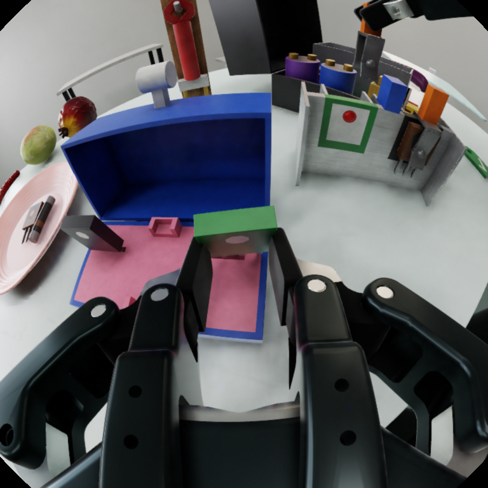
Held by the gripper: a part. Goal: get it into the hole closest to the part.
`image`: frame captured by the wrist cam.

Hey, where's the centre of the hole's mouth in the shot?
(224, 256)
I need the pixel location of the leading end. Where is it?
(242, 255)
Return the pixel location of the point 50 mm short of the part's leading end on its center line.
(235, 224)
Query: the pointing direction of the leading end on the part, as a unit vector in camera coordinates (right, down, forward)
[0.04, 0.28, 0.96]
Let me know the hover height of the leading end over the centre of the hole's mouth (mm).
1.2 mm
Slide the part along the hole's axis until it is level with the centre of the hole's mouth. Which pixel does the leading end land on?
(242, 255)
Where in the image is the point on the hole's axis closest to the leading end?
(224, 255)
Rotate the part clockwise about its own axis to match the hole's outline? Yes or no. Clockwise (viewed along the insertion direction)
Yes
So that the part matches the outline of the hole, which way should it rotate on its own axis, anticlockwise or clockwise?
Clockwise
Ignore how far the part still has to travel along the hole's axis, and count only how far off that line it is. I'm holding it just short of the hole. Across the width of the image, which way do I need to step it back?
To the left.
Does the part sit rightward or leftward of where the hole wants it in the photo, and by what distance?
Rightward, 10.4 mm
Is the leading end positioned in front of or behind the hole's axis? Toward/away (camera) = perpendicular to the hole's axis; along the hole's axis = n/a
In front
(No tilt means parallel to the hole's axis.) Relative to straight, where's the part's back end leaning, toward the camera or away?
It's leaning toward the camera.
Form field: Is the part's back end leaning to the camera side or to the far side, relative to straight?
The back end leans 15° to the camera side.
